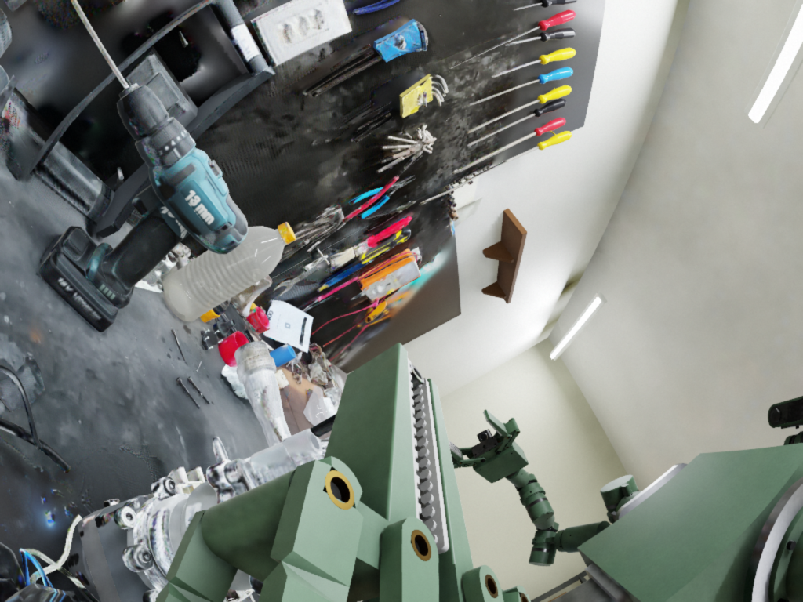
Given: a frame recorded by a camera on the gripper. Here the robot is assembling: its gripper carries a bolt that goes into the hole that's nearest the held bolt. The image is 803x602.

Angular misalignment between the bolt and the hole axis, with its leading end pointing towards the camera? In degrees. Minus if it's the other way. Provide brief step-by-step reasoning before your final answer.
If it were straight, the bolt would be seen about 70° from end-on
It's seen about 56° from end-on
Its back end leans 70 - 56 = 14° nearer to the camera, so its leading end points further from the camera
Answer: -14
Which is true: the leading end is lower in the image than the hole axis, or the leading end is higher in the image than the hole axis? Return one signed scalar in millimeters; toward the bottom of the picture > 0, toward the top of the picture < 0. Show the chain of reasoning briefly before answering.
Leading end at (314, 433), hole at (315, 441)
Gap along the axis ≈ 1.1 mm
Pushed straight in, it lands at (311, 434)
Its miss has a component of 8.0 px toward the top of the picture
Scale that way ≈ 2.53 px/mm
Offset = 8.0 / 2.53 = 3.2 mm
Answer: -3.2
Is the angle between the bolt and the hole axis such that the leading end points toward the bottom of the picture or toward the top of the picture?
down
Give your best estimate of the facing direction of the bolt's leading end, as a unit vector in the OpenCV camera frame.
[-0.81, 0.54, 0.21]
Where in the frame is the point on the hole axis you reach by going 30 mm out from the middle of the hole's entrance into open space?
(382, 409)
